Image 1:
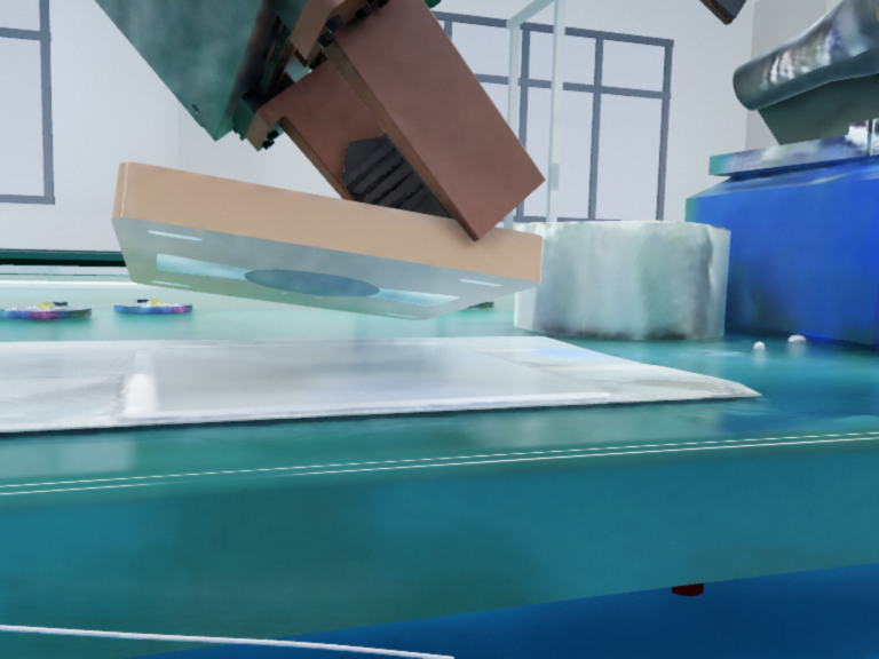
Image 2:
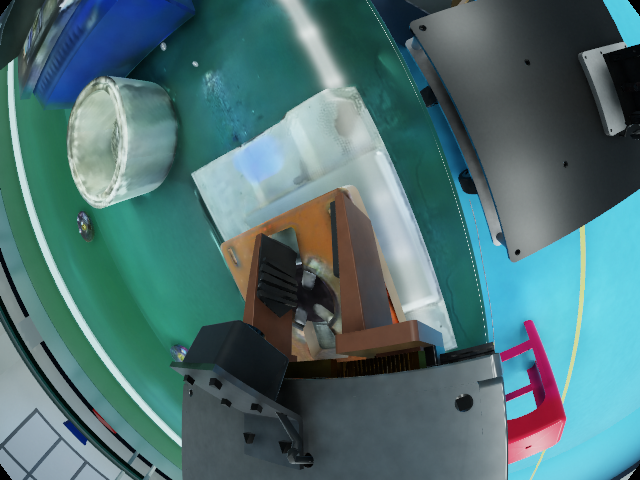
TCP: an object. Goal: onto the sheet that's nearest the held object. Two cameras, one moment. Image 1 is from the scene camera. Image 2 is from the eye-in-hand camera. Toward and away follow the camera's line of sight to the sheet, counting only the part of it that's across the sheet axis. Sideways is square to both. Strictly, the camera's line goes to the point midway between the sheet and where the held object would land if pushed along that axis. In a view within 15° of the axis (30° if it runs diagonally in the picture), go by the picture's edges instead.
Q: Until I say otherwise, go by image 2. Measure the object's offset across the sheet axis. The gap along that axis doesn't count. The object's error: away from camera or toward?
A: Away from the camera.
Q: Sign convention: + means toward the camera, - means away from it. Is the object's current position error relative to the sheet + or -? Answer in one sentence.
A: The error is -.
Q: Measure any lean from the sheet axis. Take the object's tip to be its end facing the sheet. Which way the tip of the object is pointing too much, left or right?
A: It points too much to the right.
